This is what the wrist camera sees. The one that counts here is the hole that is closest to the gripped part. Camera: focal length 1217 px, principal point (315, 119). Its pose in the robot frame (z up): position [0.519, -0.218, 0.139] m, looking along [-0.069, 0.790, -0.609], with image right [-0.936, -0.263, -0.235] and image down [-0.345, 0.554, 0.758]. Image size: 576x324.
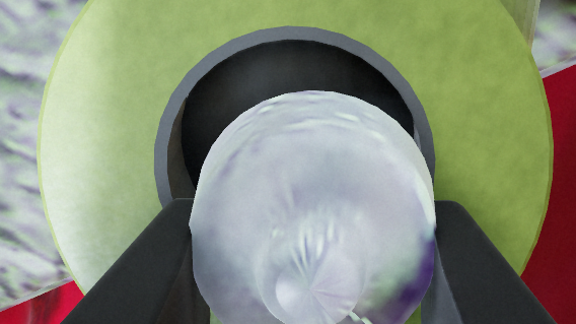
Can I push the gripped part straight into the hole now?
Not yet. Tilt the gripped part's tail end 3° to the near side, pivoting on its leading end. Move the gripped part 2.4 mm left. Then slide it straight in.

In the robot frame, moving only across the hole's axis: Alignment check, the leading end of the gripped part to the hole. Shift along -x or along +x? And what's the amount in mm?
+x, 2.3 mm

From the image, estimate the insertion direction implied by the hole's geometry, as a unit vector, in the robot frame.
[0.00, 0.64, -0.77]

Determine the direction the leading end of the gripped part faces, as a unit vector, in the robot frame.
[0.01, 0.60, -0.80]

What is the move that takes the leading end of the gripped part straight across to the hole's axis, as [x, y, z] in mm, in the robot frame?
[2.3, 0.6, 0.5]
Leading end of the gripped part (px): (315, 200)
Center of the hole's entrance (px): (294, 165)
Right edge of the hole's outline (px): (421, 175)
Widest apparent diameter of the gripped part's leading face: 235 px
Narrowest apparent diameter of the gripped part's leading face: 220 px
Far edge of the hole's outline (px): (285, 286)
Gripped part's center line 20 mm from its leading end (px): (309, 284)
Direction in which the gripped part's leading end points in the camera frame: [0.02, -0.28, 0.96]
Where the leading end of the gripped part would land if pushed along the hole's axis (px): (316, 166)
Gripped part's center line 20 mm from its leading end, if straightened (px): (312, 272)
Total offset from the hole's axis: 2.4 mm
